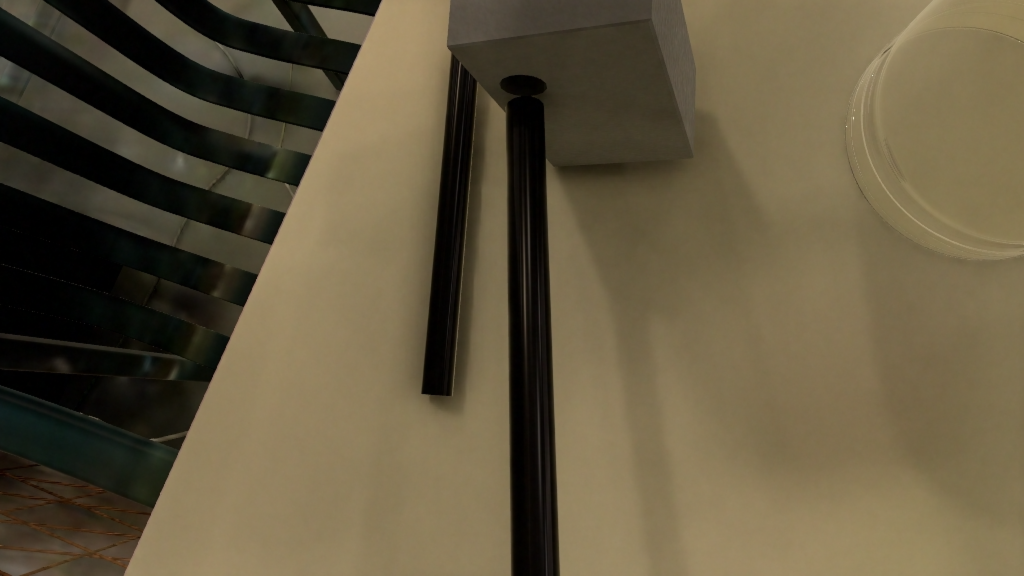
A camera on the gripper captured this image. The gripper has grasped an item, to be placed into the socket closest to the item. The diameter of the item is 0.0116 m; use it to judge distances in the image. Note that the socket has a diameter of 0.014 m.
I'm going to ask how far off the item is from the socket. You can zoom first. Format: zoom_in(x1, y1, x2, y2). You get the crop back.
zoom_in(440, 50, 650, 260)
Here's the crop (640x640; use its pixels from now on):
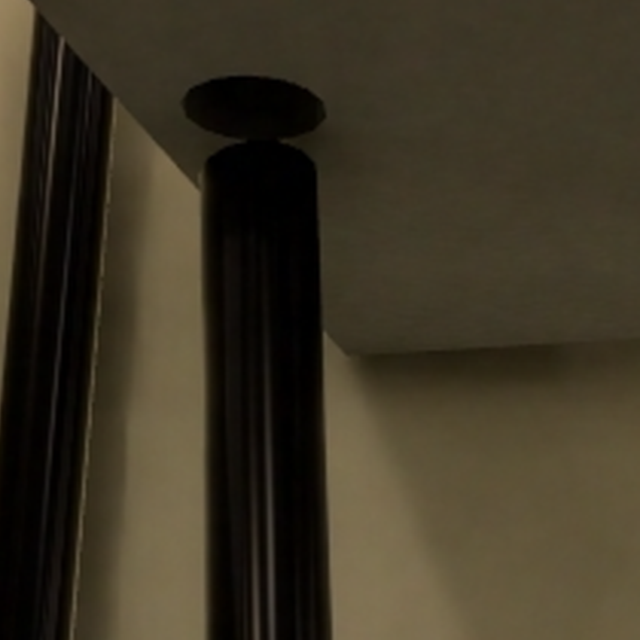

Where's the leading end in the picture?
(258, 175)

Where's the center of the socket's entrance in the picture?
(253, 109)

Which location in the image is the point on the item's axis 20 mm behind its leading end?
(262, 354)

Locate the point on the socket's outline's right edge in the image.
(327, 114)

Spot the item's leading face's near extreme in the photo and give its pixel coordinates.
(260, 139)

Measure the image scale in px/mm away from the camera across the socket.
4.7

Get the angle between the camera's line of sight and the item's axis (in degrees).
55

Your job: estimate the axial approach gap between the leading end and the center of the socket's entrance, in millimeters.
4

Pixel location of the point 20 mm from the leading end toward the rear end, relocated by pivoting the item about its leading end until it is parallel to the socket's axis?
(245, 372)

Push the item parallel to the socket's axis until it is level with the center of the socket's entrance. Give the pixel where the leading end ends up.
(261, 139)

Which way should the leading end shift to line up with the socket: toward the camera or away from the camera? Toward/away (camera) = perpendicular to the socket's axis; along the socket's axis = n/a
Toward

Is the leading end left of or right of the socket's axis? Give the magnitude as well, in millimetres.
1 mm right

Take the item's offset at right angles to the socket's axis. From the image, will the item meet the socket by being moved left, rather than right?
Yes

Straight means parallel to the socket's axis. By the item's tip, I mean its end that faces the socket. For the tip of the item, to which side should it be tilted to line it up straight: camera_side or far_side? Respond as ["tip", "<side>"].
["tip", "camera_side"]

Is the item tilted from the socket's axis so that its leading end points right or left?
Left

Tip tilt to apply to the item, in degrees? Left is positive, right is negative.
-4°
